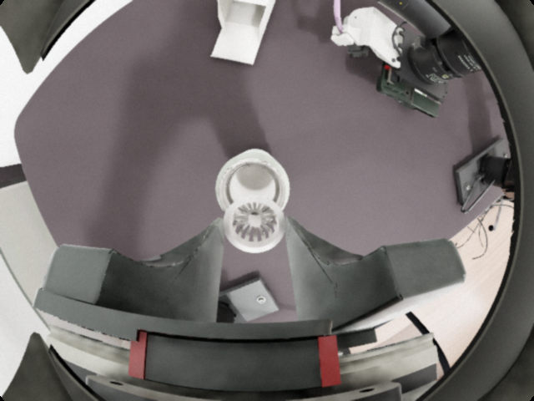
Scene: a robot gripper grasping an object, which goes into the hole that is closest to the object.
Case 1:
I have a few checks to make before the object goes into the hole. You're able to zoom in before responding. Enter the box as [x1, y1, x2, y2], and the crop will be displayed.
[170, 80, 360, 270]
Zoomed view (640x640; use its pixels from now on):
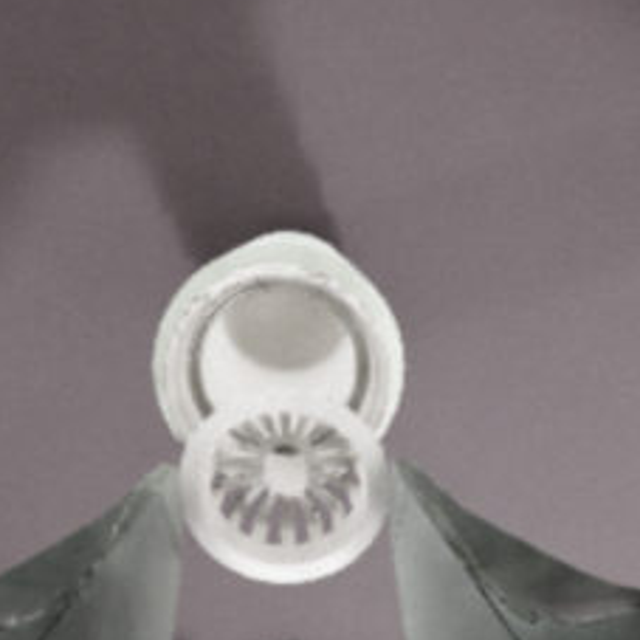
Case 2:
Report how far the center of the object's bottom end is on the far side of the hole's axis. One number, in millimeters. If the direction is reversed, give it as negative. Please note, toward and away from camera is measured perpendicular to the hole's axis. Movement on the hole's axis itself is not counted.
15.6
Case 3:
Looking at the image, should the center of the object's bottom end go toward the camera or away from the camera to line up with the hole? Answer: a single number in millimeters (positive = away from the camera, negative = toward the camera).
-15.6
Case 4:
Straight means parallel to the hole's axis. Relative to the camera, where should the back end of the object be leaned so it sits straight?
Toward the camera
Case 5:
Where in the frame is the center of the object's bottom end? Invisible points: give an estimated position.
(286, 459)
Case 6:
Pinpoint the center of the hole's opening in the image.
(275, 385)
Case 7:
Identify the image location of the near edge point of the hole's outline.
(285, 275)
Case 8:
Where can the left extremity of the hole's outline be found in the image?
(167, 375)
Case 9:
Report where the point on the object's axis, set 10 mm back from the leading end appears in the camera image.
(284, 477)
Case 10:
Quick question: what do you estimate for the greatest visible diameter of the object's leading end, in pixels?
140
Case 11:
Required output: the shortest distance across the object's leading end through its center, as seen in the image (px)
129
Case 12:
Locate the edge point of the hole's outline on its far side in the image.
(267, 488)
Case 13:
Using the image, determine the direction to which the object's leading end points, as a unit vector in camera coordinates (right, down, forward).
[-0.03, -0.31, 0.95]
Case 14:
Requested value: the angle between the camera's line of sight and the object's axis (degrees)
22
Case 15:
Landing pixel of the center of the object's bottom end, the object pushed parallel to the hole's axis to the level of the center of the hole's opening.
(286, 454)
